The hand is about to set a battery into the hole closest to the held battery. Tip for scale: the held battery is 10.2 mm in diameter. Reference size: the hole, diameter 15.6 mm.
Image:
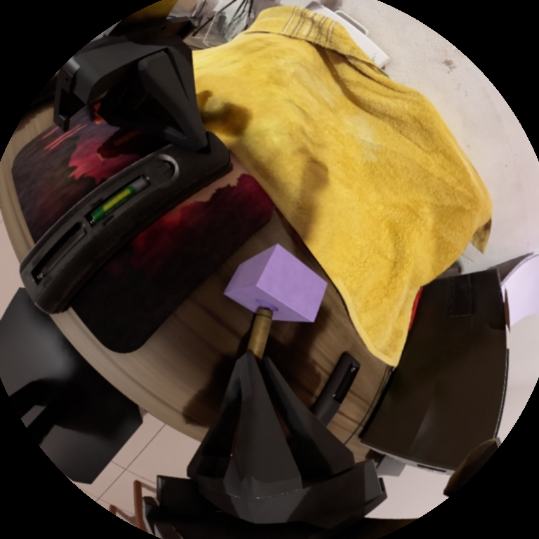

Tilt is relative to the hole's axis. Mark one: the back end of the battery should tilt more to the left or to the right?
left
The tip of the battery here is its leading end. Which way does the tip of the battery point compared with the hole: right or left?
Left
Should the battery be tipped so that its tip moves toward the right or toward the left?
Its tip should move toward the right.
